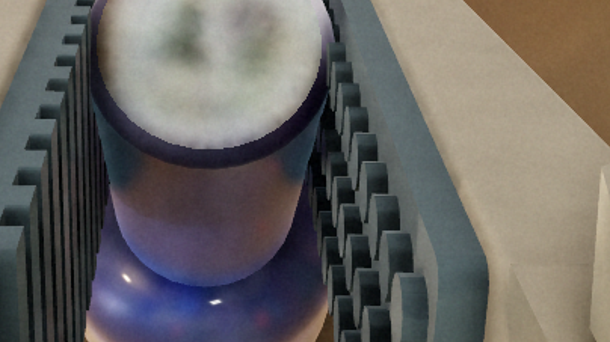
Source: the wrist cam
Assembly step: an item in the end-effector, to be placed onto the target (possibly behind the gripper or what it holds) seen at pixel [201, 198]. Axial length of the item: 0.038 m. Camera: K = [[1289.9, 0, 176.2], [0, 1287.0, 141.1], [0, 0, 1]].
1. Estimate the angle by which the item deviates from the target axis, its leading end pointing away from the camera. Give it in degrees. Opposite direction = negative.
1
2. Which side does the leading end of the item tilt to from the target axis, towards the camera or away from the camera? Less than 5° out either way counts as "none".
none
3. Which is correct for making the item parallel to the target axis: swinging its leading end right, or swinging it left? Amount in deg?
0°
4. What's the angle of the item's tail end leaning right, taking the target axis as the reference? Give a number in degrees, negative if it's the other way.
0
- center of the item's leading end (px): [204, 201]
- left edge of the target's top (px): [104, 198]
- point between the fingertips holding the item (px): [207, 70]
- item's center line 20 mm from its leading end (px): [206, 130]
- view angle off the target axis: 17°
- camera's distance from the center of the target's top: 12.1 cm
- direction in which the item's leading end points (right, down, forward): [0.01, 0.32, 0.95]
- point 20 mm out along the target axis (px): [201, 123]
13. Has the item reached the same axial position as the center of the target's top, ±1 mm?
yes
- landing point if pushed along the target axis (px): [204, 203]
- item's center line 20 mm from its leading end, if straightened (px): [205, 125]
